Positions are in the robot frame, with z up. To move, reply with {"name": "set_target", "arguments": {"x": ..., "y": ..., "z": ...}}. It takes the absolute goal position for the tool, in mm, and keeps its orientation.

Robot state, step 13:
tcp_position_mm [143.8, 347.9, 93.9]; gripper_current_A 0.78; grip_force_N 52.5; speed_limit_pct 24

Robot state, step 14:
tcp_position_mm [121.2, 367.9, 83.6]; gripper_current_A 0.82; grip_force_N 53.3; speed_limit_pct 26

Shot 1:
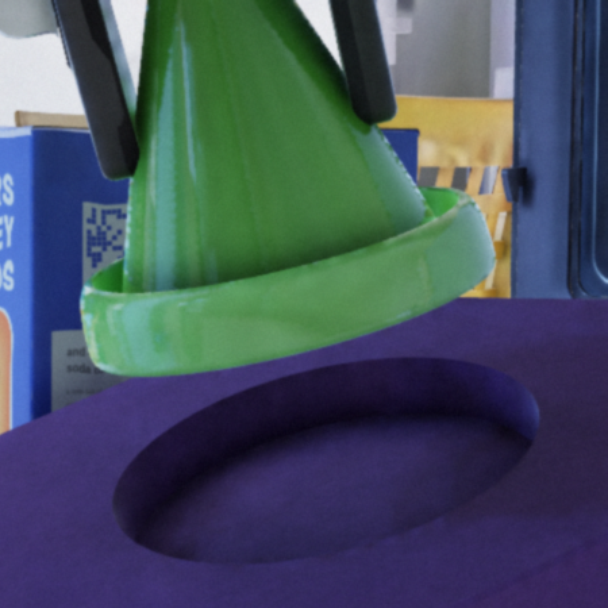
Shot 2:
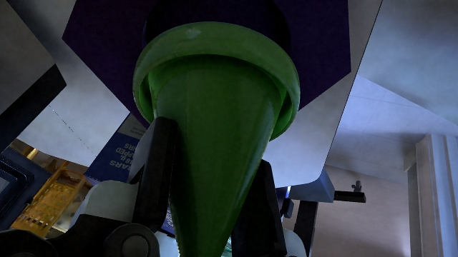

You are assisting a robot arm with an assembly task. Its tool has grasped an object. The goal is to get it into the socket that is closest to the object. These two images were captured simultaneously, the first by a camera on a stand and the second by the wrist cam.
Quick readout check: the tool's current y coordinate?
367.9 mm
